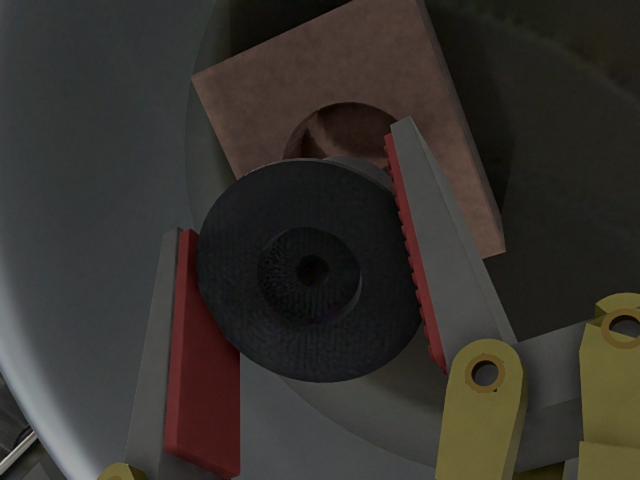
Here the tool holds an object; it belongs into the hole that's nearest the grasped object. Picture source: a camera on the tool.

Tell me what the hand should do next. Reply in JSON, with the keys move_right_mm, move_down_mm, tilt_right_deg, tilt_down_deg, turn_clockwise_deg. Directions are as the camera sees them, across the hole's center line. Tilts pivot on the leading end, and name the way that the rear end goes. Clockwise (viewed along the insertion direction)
{"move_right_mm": -0.6, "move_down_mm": -9.7, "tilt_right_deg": 0, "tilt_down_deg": 0, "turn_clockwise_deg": 0}
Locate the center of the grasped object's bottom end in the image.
[343, 218]
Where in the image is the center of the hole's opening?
[350, 174]
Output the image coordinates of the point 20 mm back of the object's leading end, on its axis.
[330, 241]
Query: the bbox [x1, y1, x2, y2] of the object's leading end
[282, 155, 407, 276]
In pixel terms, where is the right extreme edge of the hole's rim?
[422, 178]
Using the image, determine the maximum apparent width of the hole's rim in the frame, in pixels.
142
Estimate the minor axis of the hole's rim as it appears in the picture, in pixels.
136
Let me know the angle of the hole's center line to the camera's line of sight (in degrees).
17
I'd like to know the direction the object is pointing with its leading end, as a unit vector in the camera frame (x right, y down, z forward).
[0.21, -0.33, 0.92]
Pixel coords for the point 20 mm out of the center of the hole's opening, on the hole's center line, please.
[337, 191]
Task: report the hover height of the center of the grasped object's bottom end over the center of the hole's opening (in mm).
13.0
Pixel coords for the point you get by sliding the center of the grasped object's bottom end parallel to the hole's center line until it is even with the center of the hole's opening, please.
[351, 205]
